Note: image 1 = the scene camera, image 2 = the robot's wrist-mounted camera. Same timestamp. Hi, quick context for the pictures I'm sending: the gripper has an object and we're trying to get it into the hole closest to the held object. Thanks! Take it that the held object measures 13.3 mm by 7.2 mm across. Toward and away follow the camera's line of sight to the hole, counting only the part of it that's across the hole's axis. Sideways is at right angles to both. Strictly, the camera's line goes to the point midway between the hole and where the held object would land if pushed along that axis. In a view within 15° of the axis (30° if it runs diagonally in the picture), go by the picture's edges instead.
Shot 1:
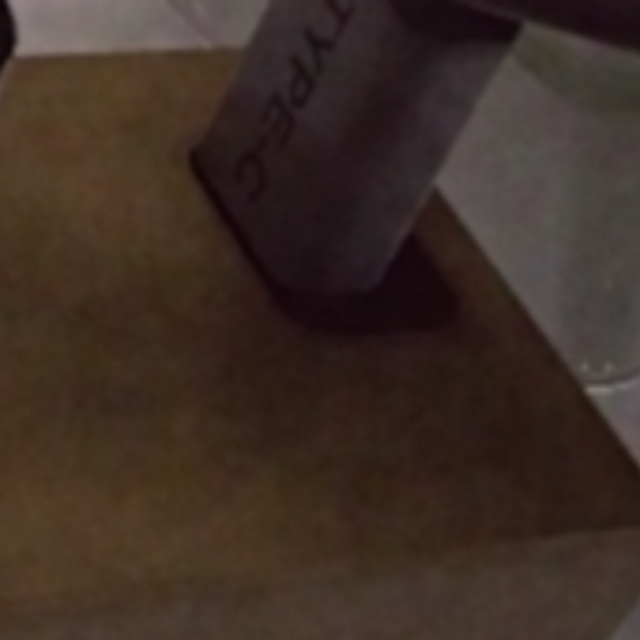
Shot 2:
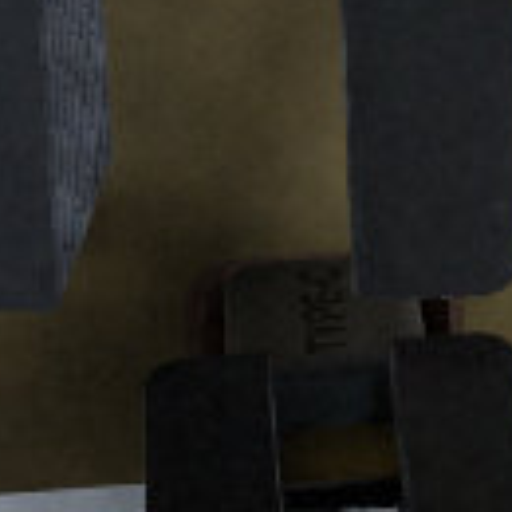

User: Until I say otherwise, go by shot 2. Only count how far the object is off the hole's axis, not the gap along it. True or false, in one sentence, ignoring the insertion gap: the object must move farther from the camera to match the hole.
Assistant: True, it must move farther from the camera.

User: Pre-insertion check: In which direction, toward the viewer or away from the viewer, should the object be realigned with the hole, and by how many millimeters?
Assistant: Away from the viewer, 3.2 mm

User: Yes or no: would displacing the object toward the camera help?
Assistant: No

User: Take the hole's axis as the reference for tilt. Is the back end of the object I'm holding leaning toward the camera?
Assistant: No.

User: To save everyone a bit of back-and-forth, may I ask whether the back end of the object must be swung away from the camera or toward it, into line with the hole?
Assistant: Toward

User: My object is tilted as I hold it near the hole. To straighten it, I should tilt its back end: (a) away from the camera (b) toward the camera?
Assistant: b
